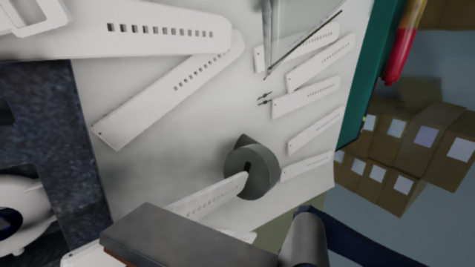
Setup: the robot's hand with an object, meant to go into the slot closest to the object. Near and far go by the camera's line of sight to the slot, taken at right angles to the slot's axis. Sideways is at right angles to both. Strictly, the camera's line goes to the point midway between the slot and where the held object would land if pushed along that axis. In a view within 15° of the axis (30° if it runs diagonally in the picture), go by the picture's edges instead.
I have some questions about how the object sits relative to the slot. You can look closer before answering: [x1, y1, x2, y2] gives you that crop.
[180, 130, 280, 230]
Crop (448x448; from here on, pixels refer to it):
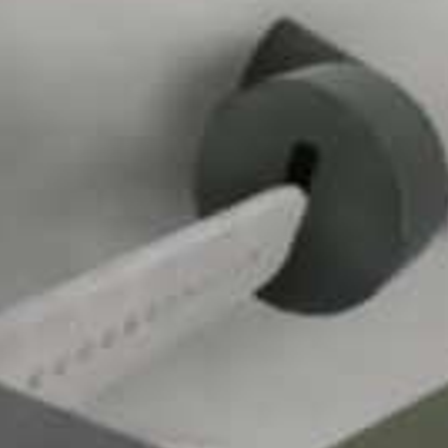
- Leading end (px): (294, 223)
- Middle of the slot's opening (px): (291, 198)
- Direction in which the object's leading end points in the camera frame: [0.52, -0.09, 0.85]
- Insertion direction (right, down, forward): [0.51, -0.09, 0.86]
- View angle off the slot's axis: 33 deg
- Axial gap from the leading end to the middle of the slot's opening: 0.9 mm
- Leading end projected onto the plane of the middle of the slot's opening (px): (297, 222)
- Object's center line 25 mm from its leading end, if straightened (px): (219, 267)

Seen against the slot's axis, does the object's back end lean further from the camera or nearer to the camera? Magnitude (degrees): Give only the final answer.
Further, 1 deg

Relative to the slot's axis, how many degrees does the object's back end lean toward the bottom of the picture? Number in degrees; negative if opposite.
-1
